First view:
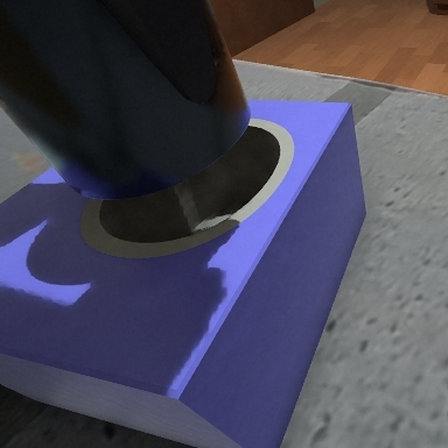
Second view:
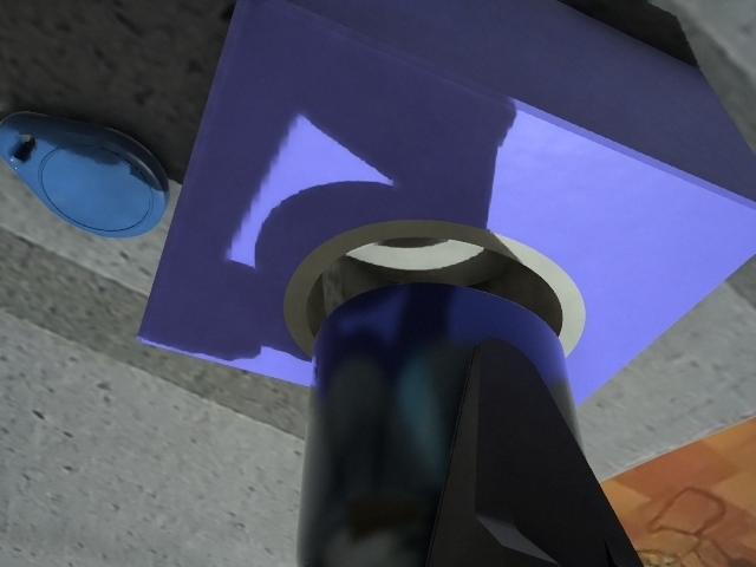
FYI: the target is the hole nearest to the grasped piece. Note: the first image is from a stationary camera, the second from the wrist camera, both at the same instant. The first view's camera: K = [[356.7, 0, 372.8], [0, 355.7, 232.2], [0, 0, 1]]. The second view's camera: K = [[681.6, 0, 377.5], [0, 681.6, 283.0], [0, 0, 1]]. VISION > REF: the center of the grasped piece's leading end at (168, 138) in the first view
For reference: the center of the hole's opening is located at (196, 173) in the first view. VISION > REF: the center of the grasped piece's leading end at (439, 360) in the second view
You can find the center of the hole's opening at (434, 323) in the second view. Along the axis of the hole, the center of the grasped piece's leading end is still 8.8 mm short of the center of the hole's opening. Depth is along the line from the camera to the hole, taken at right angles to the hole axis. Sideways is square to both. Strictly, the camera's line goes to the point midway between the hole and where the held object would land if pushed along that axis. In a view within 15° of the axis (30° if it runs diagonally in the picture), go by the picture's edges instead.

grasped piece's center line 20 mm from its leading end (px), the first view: (103, 27)
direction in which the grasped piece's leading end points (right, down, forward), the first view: [0.10, 0.69, 0.72]
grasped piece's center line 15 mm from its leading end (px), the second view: (444, 450)
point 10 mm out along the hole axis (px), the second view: (437, 374)
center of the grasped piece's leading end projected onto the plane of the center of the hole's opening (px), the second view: (436, 315)
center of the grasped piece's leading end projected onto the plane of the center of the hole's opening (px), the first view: (188, 174)
